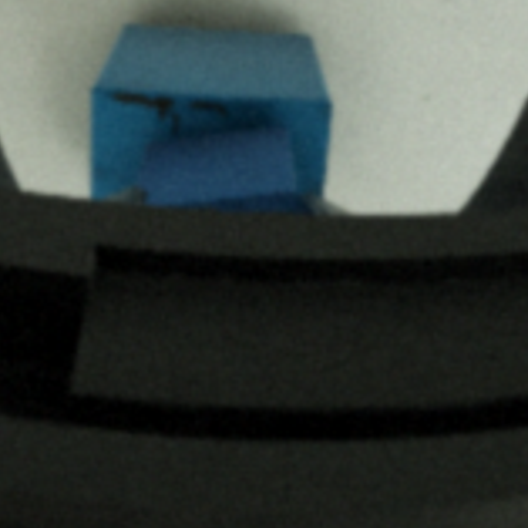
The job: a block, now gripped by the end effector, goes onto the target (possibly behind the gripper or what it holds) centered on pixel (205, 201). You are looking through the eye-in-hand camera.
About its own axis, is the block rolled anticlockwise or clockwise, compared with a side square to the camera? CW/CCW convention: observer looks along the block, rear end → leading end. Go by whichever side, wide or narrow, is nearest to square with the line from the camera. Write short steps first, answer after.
Across its leading end, its midline runs from (158, 200) to (294, 185)
Square to the camera, that would run from (157, 190) to (295, 195)
So it's rolled about 10° anticlockwise
=> Anticlockwise
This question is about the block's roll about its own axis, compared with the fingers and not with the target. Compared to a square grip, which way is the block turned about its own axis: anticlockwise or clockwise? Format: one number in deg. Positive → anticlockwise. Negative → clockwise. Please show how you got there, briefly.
Across its leading end, its midline runs from (158, 200) to (294, 185)
Square in the fingers, that would run from (157, 189) to (295, 196)
So it's rolled about 12° anticlockwise
=> 12
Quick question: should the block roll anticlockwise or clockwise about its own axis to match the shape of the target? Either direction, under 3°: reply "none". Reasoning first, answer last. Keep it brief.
Across its leading end, its midline runs from (158, 200) to (294, 185)
Matched to the target, that would run from (157, 189) to (295, 196)
So it's rolled about 11° anticlockwise
=> Clockwise
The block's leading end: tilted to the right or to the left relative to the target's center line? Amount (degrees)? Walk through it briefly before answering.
Leading end at (226, 194)
10 mm back along its center line: (225, 217)
If it were straight, that would be at (225, 216)
The difference has a component of 0.1 px to the left
At about 5.01 px/mm, that's 0.1 / 5.01 = 0.0 mm
Its rear end leans asin(0.0 / 10) = 0° that way
=> 0°
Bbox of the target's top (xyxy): [88, 87, 334, 296]
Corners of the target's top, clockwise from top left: (89, 87), (334, 101), (312, 296), (88, 282)
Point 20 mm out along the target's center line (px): (201, 249)
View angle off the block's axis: 29°
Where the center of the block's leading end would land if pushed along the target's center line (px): (226, 193)
